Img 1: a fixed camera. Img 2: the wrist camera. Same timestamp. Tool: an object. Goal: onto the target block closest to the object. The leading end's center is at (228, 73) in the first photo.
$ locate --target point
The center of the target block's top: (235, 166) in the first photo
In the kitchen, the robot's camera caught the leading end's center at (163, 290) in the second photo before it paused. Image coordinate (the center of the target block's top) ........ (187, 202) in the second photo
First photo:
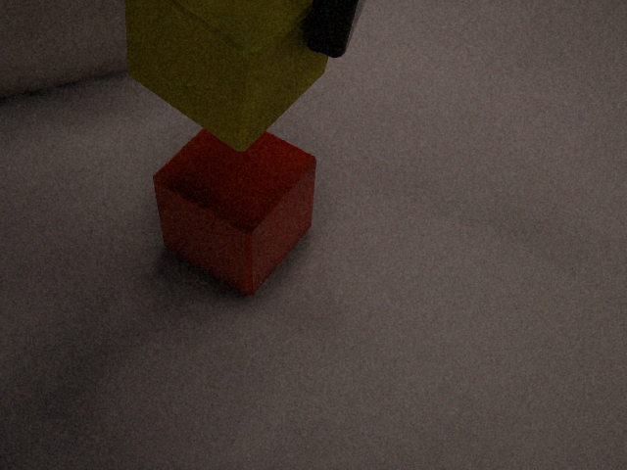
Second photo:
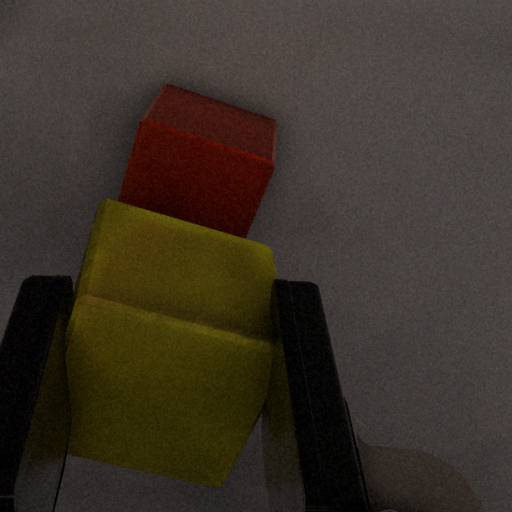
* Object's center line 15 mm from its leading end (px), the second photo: (160, 346)
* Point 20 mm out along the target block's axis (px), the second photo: (173, 246)
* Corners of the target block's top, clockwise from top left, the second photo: (139, 117), (277, 163), (231, 278), (106, 237)
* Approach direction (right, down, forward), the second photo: [0.15, -0.50, 0.85]
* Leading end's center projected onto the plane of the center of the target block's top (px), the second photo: (188, 211)
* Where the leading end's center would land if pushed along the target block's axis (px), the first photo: (233, 173)
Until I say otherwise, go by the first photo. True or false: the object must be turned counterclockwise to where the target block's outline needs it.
True
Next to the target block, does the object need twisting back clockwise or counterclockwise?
counterclockwise
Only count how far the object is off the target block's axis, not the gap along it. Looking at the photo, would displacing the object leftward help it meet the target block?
No
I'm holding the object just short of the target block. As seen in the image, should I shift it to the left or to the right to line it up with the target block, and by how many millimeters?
To the right, 1 mm
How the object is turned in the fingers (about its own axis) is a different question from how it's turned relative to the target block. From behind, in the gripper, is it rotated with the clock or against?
with
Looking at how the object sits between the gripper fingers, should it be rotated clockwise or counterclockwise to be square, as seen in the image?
Counterclockwise
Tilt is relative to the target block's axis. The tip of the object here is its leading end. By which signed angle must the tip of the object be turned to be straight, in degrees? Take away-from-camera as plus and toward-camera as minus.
-6°
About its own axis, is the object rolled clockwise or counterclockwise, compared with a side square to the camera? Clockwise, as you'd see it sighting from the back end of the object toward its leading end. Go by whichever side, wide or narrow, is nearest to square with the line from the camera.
Clockwise
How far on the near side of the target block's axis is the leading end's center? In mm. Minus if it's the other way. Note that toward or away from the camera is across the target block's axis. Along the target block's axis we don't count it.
2
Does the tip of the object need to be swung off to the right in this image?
Yes.
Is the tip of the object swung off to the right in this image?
No.
